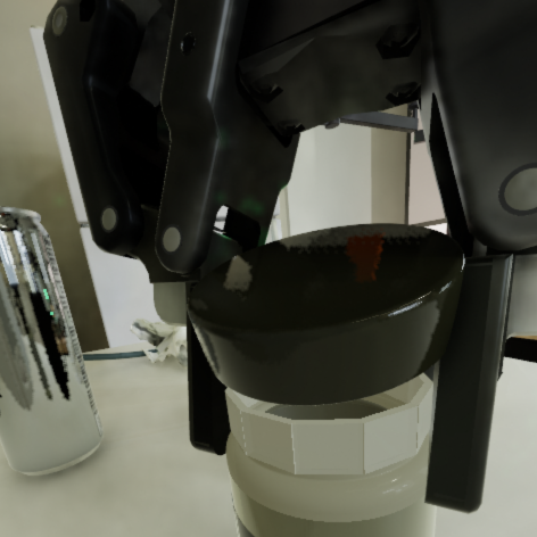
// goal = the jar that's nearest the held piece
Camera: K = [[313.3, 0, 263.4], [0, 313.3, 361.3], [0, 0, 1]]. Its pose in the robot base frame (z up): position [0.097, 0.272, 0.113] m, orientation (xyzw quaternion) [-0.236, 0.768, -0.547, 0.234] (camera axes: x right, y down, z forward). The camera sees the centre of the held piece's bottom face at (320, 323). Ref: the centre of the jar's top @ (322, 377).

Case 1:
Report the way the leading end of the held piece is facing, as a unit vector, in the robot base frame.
[0.08, -0.32, -0.94]

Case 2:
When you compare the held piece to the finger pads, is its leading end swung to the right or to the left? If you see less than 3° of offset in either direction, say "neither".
neither

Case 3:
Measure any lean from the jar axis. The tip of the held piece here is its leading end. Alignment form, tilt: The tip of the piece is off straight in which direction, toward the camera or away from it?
The tip is off straight by 18.6° away from the camera.

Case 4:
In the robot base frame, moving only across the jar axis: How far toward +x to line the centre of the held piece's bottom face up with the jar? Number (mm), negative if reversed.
0

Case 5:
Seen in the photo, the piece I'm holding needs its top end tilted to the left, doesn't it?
No

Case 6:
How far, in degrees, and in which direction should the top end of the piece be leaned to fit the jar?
4.9° to the right

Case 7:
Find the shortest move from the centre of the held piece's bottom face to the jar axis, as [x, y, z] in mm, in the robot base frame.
[-0.3, 0.6, 0.0]
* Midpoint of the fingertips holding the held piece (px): (319, 465)
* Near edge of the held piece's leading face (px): (329, 405)
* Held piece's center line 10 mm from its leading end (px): (312, 273)
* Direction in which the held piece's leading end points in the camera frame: [0.23, 0.80, 0.56]
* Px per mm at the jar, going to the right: 5.1
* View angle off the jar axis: 69.4°
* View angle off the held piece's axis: 60.6°
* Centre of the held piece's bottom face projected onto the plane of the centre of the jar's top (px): (322, 376)
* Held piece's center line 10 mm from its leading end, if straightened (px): (317, 269)
